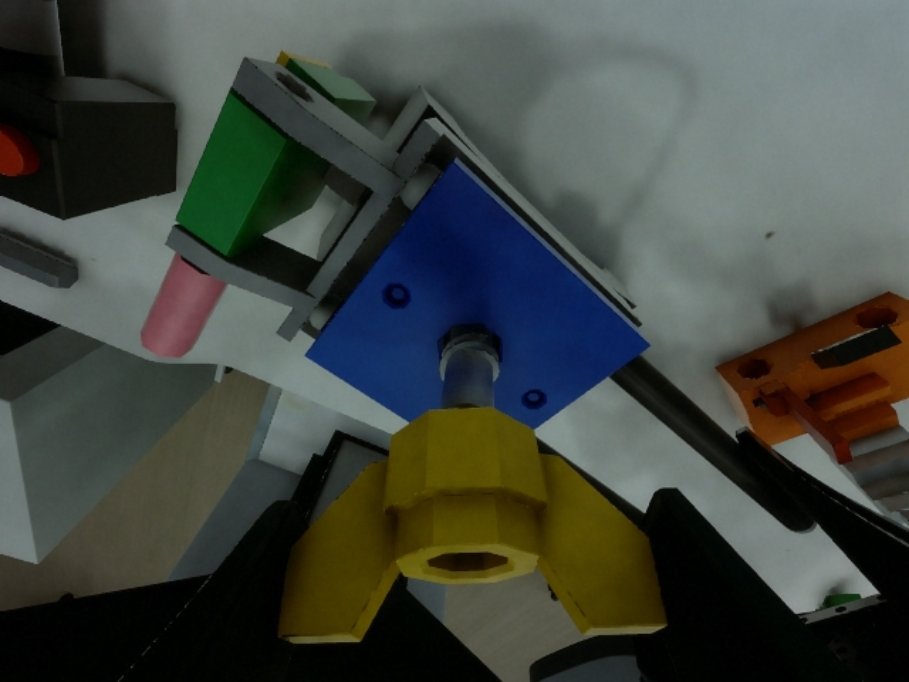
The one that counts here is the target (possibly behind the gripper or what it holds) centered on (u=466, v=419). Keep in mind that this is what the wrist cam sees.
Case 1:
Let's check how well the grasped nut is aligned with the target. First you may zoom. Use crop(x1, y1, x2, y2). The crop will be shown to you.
crop(260, 302, 640, 682)
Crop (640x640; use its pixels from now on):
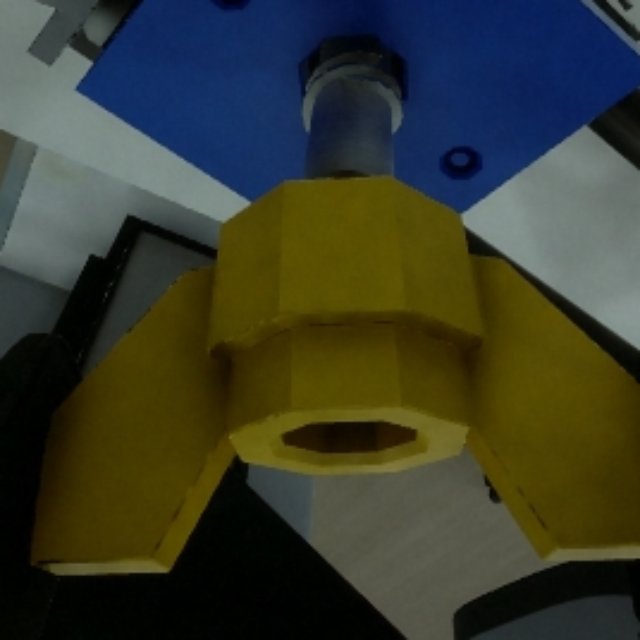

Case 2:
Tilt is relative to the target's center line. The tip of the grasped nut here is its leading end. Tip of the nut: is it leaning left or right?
Left.

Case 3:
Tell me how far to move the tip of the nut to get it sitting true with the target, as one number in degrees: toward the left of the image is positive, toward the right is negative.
-5.2°

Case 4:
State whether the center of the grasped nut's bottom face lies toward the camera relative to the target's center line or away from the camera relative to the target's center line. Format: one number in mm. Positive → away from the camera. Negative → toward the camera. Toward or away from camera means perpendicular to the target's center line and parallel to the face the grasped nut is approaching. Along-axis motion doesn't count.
-2.9

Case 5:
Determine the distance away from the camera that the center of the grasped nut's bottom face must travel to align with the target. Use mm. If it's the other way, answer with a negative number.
2.9

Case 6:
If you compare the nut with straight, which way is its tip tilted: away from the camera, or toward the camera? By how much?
Toward the camera, 13.9 degrees

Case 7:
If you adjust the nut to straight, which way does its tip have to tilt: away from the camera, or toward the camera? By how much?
Away from the camera, 13.9 degrees

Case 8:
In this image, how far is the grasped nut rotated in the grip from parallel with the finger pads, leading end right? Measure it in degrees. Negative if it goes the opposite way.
-0.8
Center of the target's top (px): (346, 197)
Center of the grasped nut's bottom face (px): (342, 240)
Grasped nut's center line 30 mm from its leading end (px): (350, 474)
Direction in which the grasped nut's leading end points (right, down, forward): [-0.02, -0.71, 0.70]
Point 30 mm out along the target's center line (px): (337, 361)
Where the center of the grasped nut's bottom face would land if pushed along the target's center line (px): (345, 184)
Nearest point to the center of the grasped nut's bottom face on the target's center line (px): (343, 254)
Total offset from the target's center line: 2.9 mm
